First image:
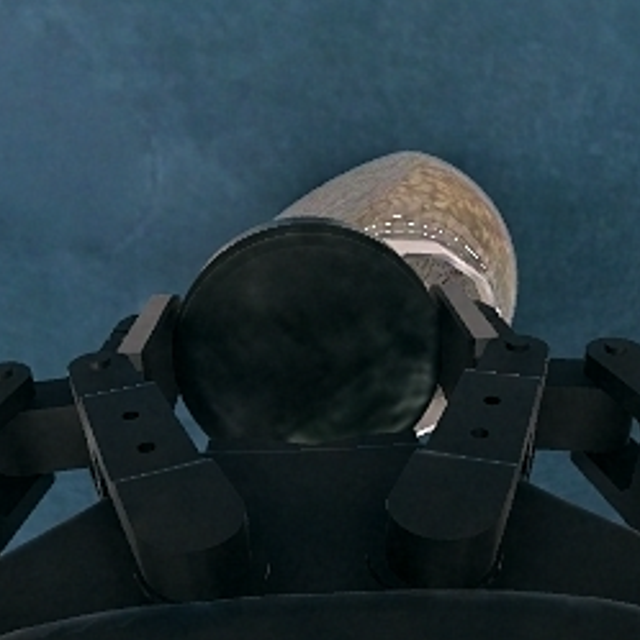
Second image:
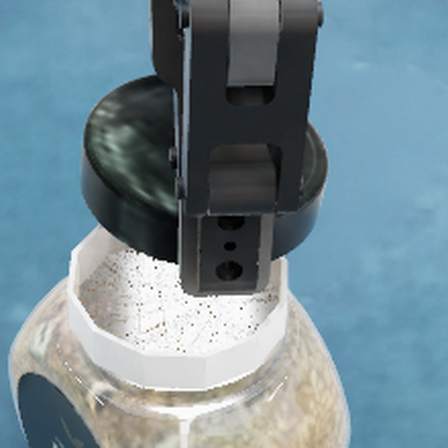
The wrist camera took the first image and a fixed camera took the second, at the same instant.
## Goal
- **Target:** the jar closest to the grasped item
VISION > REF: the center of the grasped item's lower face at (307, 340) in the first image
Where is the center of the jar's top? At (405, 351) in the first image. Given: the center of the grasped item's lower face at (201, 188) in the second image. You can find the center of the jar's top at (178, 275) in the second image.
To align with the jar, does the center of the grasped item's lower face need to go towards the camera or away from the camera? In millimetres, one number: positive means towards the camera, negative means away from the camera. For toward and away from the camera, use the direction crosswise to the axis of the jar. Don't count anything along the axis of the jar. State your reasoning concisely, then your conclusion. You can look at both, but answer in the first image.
The first image: leading end at (307, 340), jar at (405, 351)
The second image: leading end at (201, 188), jar at (178, 275)
Let g be the gap along the axis, d the offset away from the first image's camera, and s the offset to the right in the first image
s ≈ -23.3 mm
In the first image it looks -12.7 mm out along the axis: 0.47 g + 0.87 d + 0.13 s = -12.7
In the second image it looks 23.0 mm out along the axis: 0.71 g - 0.24 d - 0.67 s = 23.0
Solving: g = 5.6 mm, d = -14.2 mm
=> -14.2
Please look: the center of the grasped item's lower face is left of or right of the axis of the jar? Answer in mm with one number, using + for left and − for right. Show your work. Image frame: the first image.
Leading end at (307, 340), jar at (405, 351)
Gap along the axis ≈ 5.8 mm
Pushed straight on, it lands at (306, 331)
Its miss has a component of 89.1 px left
Scale that way ≈ 3.83 px/mm
Offset = 89.1 / 3.83 = 23.3 mm
=> 23.3
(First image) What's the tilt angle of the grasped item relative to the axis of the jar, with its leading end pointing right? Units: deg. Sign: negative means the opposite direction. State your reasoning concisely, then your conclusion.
Leading end at (307, 340)
10 mm back along its center line: (308, 353)
If it were straight, that would be at (309, 357)
The difference has a component of 0.0 px right
At about 4.26 px/mm, that's 0.0 / 4.26 = 0.0 mm
Its rear end leans asin(0.0 / 10) = 0° that way
=> 0
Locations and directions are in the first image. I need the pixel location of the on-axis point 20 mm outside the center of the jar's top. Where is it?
(421, 386)
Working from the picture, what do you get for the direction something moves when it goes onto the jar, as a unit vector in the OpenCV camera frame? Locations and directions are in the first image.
[-0.04, -0.18, 0.98]
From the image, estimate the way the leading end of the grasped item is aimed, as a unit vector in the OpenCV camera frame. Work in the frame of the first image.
[-0.01, -0.08, 1.00]
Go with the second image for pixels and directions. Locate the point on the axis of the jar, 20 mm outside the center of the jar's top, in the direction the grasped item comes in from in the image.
(179, 217)
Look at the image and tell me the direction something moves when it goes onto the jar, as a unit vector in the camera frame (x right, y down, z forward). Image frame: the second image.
[-0.11, 0.66, 0.74]
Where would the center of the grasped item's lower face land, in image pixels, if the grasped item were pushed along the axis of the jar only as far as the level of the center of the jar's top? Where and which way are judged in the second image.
(201, 204)
